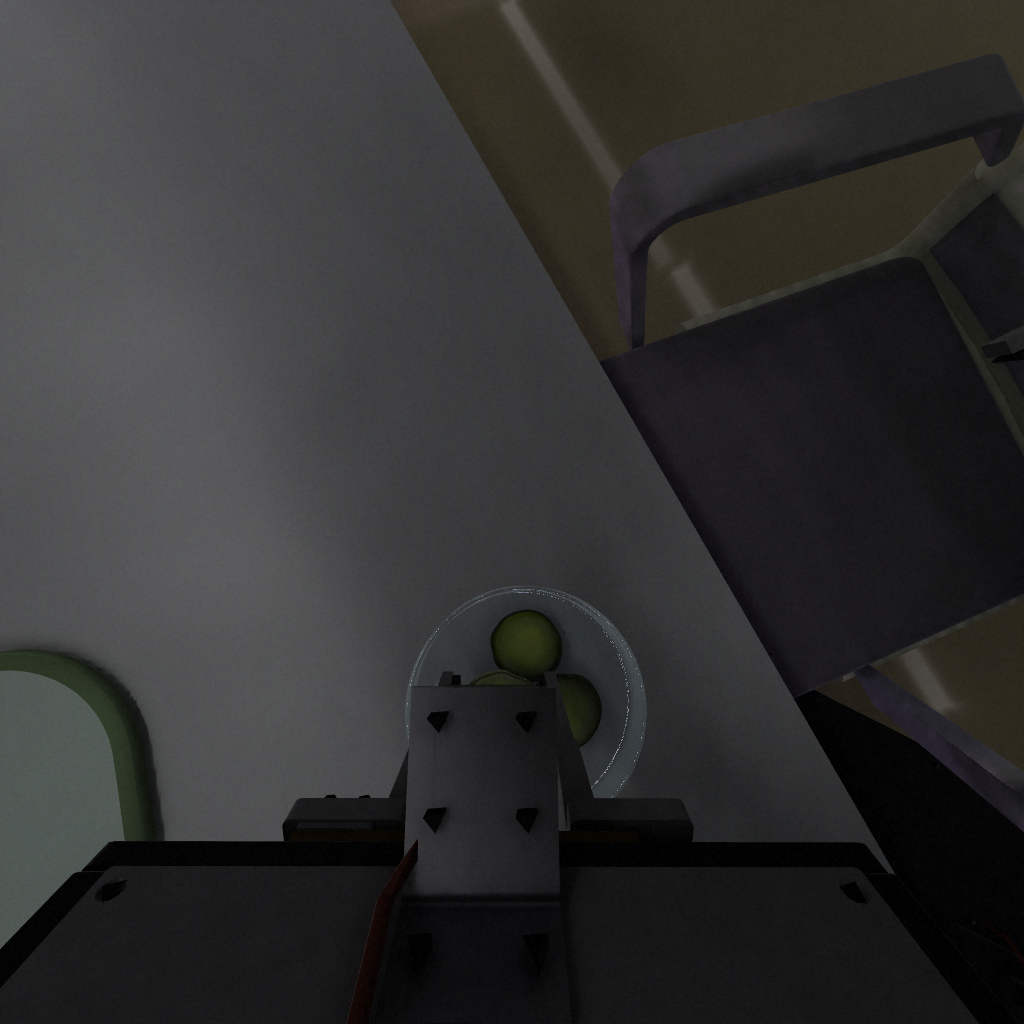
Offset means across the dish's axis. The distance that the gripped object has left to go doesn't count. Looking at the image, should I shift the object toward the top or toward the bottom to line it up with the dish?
Shift it toward the bottom of the image.

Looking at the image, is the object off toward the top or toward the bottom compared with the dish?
It's off toward the top of the image.

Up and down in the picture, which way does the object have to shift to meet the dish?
Down

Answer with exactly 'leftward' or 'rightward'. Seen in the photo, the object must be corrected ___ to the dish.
rightward

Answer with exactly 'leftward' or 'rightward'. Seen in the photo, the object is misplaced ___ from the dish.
leftward
